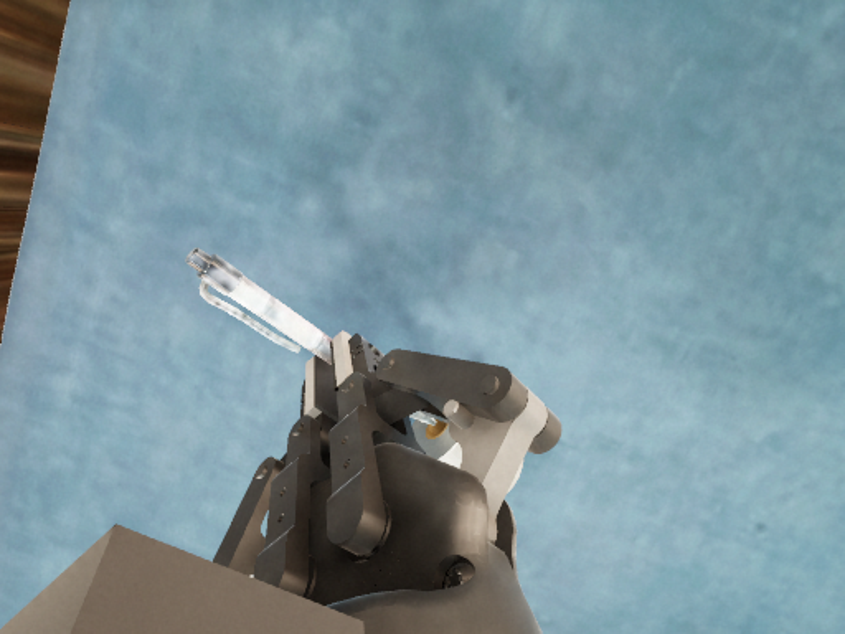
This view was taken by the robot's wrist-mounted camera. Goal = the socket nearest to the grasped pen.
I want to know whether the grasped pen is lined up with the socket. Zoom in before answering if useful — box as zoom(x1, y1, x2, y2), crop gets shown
zoom(360, 330, 530, 500)
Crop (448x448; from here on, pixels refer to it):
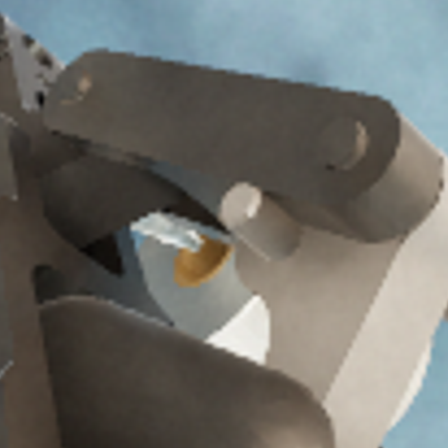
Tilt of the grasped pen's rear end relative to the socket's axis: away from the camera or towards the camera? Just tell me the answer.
Towards
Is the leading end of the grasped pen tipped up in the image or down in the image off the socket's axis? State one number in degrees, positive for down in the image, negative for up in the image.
-4
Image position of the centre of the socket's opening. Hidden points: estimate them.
(205, 250)
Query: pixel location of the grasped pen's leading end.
(196, 244)
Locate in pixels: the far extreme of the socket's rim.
(191, 239)
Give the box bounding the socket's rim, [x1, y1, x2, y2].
[179, 220, 232, 281]
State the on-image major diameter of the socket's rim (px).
71
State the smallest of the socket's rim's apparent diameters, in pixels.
38
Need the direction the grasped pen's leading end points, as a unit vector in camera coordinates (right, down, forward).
[0.62, 0.55, 0.56]
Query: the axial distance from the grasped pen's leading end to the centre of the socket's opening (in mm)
2.4
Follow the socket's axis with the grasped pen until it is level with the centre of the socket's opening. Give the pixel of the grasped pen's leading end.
(204, 251)
